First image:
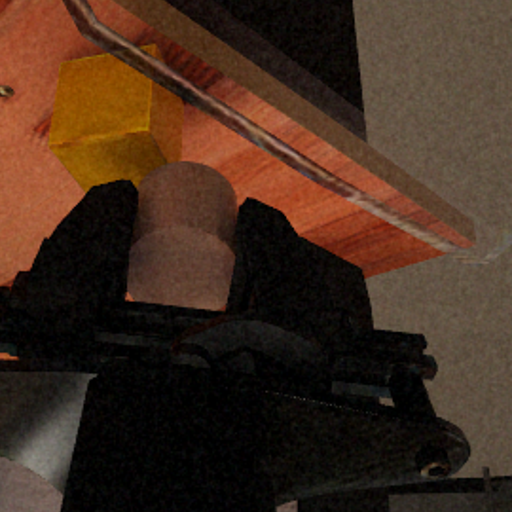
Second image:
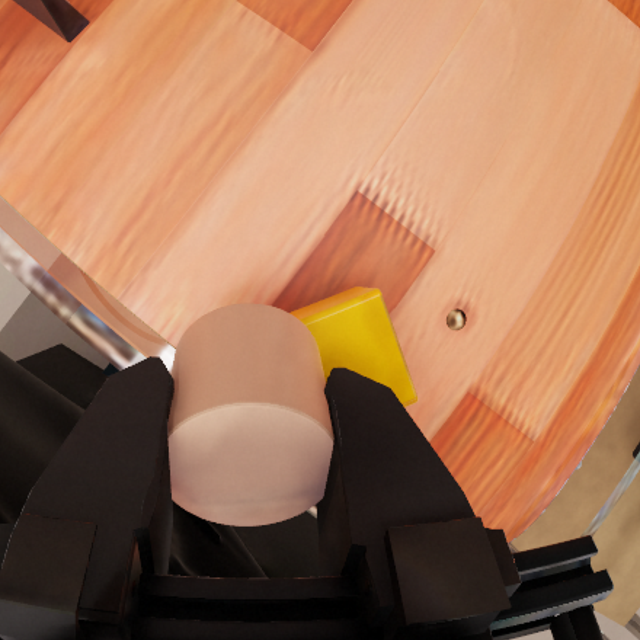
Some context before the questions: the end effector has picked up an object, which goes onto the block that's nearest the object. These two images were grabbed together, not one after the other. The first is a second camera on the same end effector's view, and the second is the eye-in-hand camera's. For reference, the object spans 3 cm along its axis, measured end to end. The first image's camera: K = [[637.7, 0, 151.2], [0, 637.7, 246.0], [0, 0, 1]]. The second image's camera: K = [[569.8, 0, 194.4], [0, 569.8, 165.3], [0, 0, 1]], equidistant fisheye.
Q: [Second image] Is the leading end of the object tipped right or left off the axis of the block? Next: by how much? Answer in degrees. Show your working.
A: Leading end at (246,364)
30 mm back along its center line: (248,472)
If it were straight, that would be at (244,394)
The difference has a component of 4.4 px right
At about 6.65 px/mm, that's 4.4 / 6.65 = 0.7 mm
Its back end leans asin(0.7 / 30) = 1° that way, so its leading end points left
So: Left, 1°

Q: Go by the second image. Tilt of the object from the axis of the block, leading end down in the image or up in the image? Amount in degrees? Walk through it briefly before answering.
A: Leading end at (246,364)
30 mm back along its center line: (248,472)
If it were straight, that would be at (244,394)
The difference has a component of 83.9 px down in the image
At about 6.18 px/mm, that's 83.9 / 6.18 = 13.6 mm
Its back end leans asin(13.6 / 30) = 27° that way, so its leading end points up in the image
So: Up, 27°

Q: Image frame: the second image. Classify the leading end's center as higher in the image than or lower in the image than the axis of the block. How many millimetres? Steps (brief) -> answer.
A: Leading end at (246,364), block at (339,371)
Gap along the axis ≈ 8.8 mm
Pushed straight on, it lands at (247,358)
Its miss has a component of 15.9 px up in the image
Scale that way ≈ 4.54 px/mm
Offset = 15.9 / 4.54 = 3.5 mm
So: Higher, 3.5 mm

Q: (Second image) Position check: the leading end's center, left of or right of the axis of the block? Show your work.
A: Leading end at (246,364), block at (339,371)
Gap along the axis ≈ 8.8 mm
Pushed straight on, it lands at (247,358)
Its miss has a component of 92.3 px left
Scale that way ≈ 4.66 px/mm
Offset = 92.3 / 4.66 = 19.8 mm
So: Left
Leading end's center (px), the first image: (185,206)
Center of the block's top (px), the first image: (116,167)
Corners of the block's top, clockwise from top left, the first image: (45,146), (149,131), (180,187), (88,198)
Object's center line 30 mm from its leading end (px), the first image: (180,275)
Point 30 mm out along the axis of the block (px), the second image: (366,400)
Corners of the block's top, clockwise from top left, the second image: (253,337), (380,287), (420,402), (296,452)
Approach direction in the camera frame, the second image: [0.10, 0.20, 0.98]
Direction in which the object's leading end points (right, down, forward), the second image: [0.07, -0.27, 0.96]
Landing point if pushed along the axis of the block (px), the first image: (186,179)
